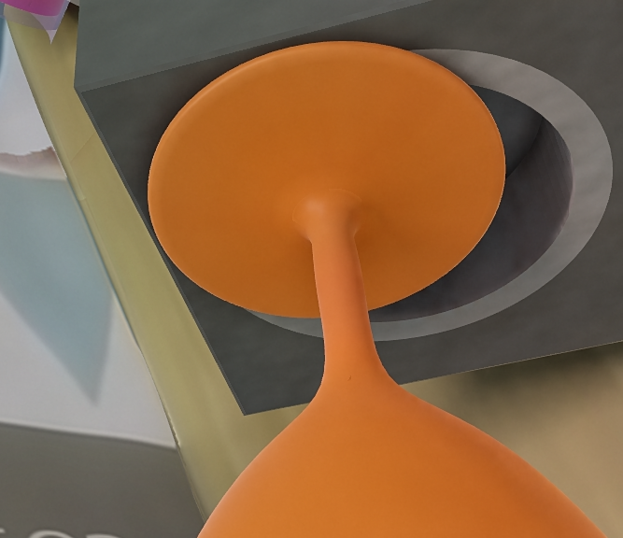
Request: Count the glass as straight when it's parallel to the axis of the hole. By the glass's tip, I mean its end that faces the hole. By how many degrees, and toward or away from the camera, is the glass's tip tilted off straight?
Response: 5 degrees, away from the camera.
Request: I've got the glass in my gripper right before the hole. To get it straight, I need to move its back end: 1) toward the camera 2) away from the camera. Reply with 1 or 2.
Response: 2
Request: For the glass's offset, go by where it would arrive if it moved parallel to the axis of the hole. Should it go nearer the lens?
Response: No
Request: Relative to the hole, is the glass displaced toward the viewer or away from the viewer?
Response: Toward the viewer
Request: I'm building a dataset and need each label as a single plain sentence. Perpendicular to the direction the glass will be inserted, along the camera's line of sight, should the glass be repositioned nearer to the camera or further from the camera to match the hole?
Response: It should be repositioned further from the camera.
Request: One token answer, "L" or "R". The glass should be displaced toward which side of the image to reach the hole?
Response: R
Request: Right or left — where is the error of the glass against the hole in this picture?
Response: Left
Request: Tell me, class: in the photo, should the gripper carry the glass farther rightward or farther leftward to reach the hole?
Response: It should carry it farther rightward.
